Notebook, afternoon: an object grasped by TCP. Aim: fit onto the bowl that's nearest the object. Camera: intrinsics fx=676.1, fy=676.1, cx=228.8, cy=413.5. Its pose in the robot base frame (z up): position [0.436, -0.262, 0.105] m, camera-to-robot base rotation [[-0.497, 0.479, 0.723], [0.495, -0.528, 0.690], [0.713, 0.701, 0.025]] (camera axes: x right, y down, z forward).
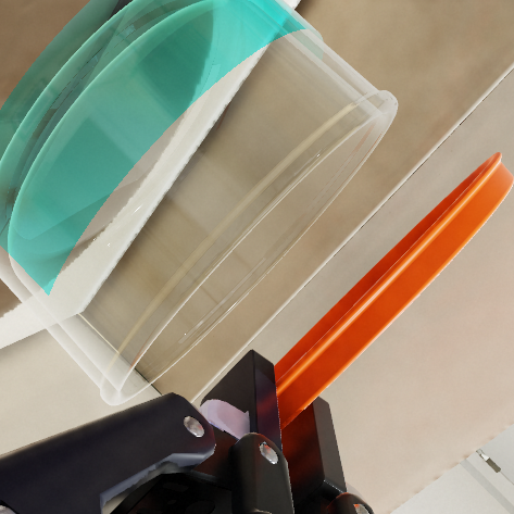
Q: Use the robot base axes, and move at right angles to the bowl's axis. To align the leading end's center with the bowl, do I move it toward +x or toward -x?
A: +x
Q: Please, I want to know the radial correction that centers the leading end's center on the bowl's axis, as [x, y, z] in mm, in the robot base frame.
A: [10.3, 17.0, 0.0]
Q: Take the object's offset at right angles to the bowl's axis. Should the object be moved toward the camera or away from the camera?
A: away from the camera
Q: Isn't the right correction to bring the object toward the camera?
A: No
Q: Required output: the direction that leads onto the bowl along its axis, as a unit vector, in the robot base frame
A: [0.00, 0.00, -1.00]
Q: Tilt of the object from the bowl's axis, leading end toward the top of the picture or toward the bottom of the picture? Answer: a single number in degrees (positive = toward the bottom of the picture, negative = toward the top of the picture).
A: 0
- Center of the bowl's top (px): [252, 267]
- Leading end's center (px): [312, 334]
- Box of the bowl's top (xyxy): [112, 103, 399, 406]
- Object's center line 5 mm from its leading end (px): [322, 344]
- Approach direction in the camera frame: [-0.71, -0.70, -0.03]
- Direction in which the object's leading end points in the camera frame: [-0.71, -0.70, -0.02]
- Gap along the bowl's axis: 3.31 cm
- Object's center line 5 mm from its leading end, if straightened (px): [322, 344]
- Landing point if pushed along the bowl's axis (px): [244, 267]
